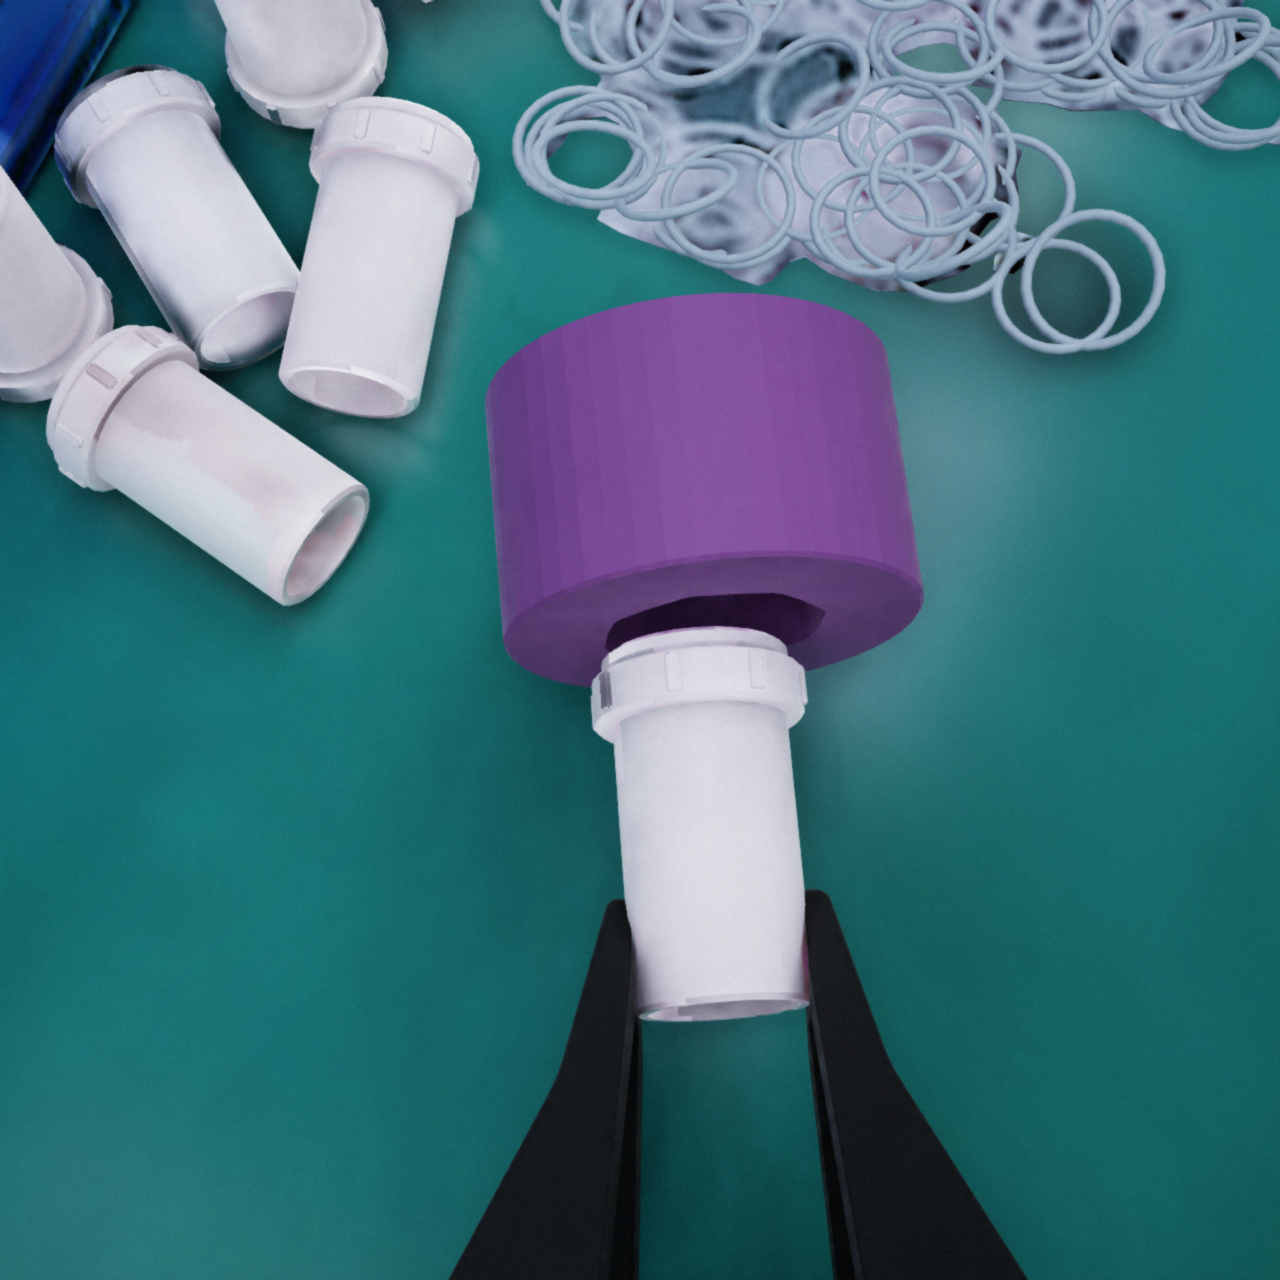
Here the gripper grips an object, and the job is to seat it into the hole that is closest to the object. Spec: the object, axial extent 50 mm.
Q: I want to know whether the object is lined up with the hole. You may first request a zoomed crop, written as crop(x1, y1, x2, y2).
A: crop(250, 540, 990, 1280)
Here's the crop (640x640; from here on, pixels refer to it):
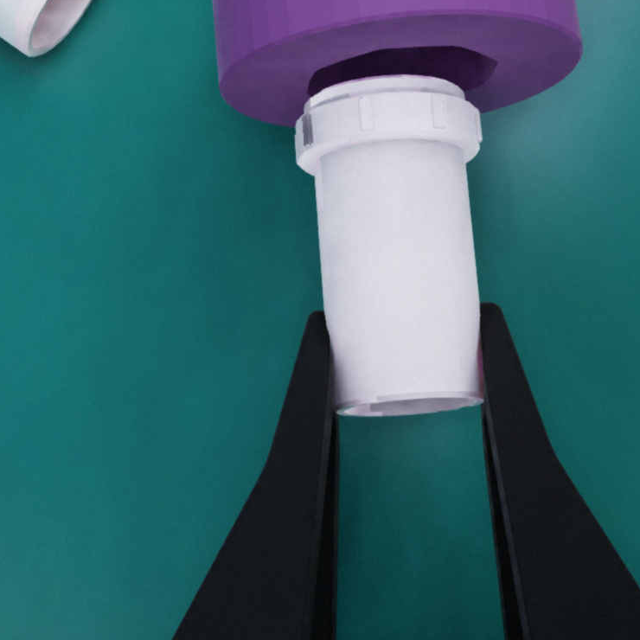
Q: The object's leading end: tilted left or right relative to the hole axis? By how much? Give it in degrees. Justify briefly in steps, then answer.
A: Leading end at x=383, y=98
50 mm back along its center line: x=410, y=404
If it were straight, that would be at x=417, y=403
The difference has a component of 7.4 px left
At about 6.42 px/mm, that's 7.4 / 6.42 = 1.2 mm
Its back end leans asin(1.2 / 50) = 1° that way, so its leading end points right
Final answer: 1° right
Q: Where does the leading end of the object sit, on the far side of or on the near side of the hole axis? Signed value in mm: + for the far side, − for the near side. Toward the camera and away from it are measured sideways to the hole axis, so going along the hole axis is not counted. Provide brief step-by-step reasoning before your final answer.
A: Leading end at x=383, y=98, hole at x=401, y=78
Gap along the axis ≈ 1.9 mm
Pushed straight in, it lands at x=382, y=87
Its miss has a component of 7.3 px to the far side
Scale that way ≈ 1.84 px/mm
Offset = 7.3 / 1.84 = 4.0 mm
Final answer: 4.0
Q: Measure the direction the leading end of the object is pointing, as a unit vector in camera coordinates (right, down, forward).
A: [-0.07, -0.95, 0.31]
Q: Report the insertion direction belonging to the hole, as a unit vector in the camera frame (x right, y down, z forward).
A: [-0.10, -0.95, 0.30]
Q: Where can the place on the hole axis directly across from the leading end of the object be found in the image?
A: x=402, y=89
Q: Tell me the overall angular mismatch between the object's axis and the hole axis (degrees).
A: 1
